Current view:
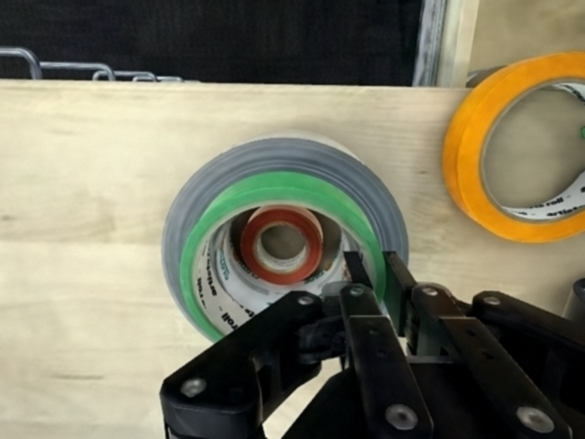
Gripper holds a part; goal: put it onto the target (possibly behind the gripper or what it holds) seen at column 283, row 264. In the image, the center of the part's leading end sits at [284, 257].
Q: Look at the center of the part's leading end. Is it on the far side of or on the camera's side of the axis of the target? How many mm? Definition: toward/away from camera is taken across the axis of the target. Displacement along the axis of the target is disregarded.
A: Camera's side, 12.4 mm

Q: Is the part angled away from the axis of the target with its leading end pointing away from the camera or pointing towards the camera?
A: Towards

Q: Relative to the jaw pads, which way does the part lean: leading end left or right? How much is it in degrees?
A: 0 deg

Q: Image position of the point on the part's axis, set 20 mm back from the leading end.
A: [282, 279]

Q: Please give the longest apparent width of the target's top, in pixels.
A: 248 px

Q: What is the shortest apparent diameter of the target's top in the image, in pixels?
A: 226 px

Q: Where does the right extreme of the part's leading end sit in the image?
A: [373, 268]

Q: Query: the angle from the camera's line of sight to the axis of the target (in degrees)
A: 26 deg

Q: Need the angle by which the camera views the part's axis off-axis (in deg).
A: 29 deg

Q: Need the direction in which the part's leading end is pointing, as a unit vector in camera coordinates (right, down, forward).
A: [0.03, -0.39, 0.92]

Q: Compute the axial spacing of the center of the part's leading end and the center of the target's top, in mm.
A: 17.6 mm

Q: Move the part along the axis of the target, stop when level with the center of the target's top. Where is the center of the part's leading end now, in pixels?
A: [286, 244]
